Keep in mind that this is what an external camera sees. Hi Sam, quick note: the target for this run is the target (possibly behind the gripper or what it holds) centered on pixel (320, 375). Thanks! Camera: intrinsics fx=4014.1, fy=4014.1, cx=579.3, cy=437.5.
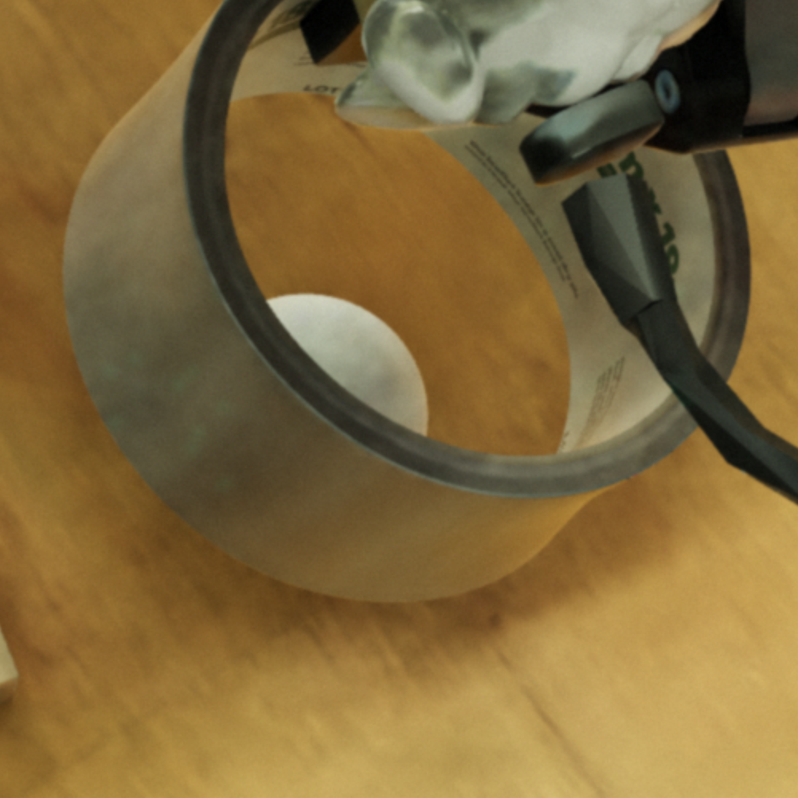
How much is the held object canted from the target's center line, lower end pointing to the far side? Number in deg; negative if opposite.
-7
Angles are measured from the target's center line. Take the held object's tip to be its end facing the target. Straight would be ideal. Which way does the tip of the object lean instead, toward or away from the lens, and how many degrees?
Toward the lens, 7°
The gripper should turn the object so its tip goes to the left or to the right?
So the tip goes to the right.
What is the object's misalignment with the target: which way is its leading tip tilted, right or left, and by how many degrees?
Left, 15 degrees
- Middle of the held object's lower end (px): [339, 328]
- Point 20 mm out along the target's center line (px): [336, 330]
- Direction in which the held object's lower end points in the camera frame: [-0.45, 0.34, 0.83]
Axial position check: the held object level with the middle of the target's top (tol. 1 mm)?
No
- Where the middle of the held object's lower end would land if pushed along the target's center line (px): [322, 375]
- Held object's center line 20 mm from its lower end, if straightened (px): [356, 281]
